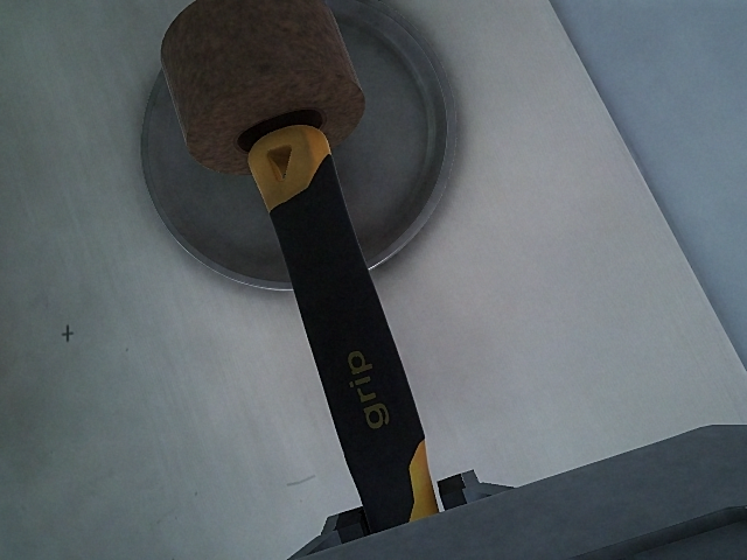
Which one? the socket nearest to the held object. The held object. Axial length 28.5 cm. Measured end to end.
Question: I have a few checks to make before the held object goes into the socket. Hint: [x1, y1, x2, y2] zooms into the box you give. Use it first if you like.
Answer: [40, 0, 440, 400]
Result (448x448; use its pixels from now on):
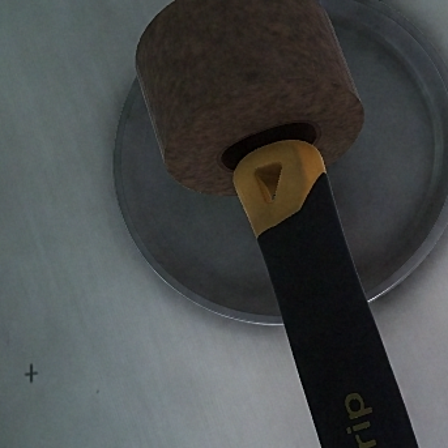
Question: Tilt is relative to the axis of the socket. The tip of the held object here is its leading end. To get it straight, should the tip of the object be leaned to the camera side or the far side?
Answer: Lean it 7° to the camera side.
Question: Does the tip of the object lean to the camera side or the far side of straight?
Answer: It leans to the far side, by 7°.
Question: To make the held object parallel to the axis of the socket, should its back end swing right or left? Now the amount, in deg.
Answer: Right, 1°
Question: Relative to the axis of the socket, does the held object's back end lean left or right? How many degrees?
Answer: Left, 1°
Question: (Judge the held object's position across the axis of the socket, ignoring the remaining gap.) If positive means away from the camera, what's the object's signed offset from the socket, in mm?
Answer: -5.0 mm
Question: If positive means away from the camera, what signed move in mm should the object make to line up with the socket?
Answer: +5.0 mm
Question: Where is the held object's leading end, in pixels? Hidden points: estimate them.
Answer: [273, 155]
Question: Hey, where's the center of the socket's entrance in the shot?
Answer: [269, 147]
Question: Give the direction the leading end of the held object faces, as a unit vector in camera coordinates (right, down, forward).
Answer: [-0.31, -0.92, 0.25]
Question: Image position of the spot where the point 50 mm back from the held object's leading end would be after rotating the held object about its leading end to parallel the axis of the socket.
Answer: [312, 269]
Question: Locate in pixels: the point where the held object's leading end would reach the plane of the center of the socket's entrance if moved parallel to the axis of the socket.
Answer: [268, 141]
